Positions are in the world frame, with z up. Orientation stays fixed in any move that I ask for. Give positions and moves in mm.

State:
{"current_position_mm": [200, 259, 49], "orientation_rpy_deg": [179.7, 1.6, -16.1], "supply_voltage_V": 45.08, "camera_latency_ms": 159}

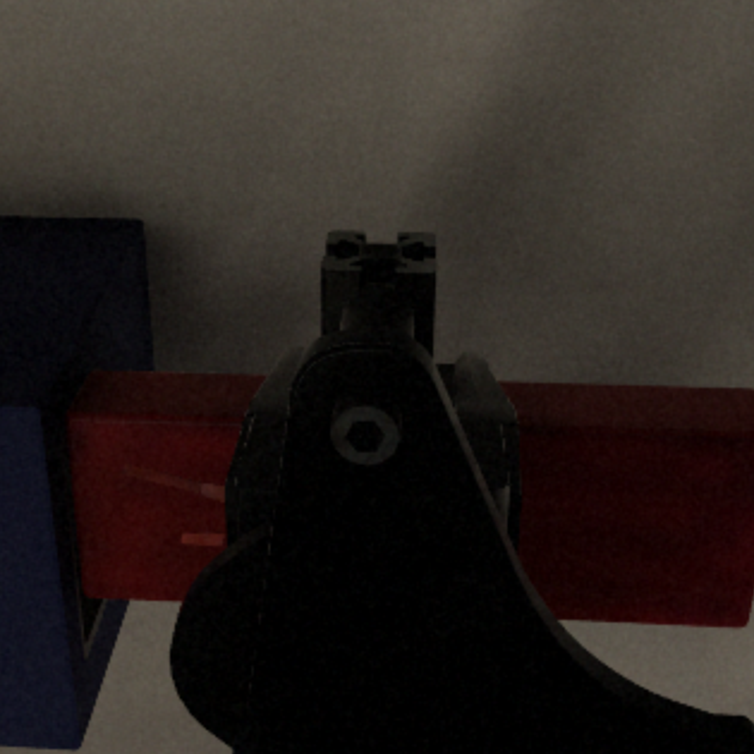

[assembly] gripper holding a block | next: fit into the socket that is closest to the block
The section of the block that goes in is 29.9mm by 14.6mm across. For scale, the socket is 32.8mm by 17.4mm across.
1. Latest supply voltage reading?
45.08 V
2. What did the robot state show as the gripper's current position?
[200, 259, 49]
